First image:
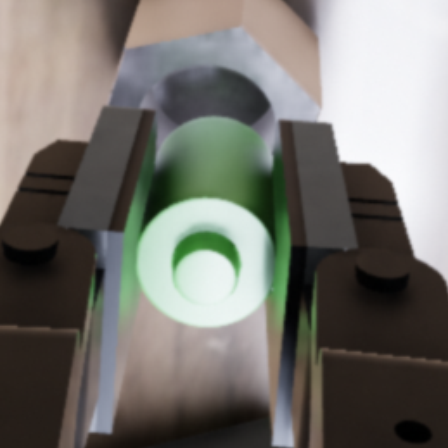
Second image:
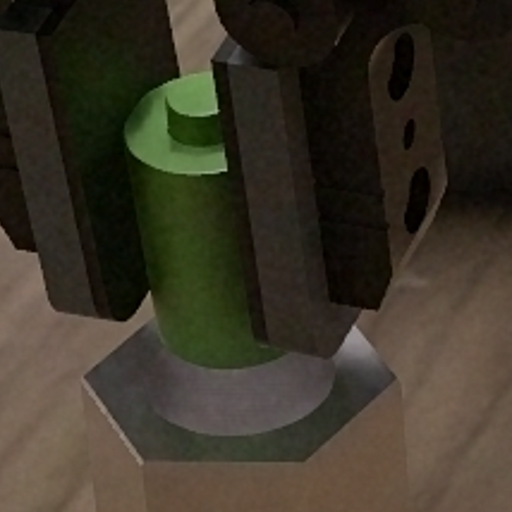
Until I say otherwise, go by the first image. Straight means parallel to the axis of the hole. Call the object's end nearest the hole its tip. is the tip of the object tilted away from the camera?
yes
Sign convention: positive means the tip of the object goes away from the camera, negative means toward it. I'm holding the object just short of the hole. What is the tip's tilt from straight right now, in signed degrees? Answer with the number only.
4
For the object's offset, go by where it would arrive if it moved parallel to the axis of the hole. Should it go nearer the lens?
Yes
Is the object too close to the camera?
No.
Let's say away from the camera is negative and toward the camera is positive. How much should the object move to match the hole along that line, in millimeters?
+4.2 mm
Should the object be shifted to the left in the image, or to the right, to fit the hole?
It should be shifted to the left.
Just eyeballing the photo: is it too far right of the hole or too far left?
It's too far right.
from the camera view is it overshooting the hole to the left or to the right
to the right
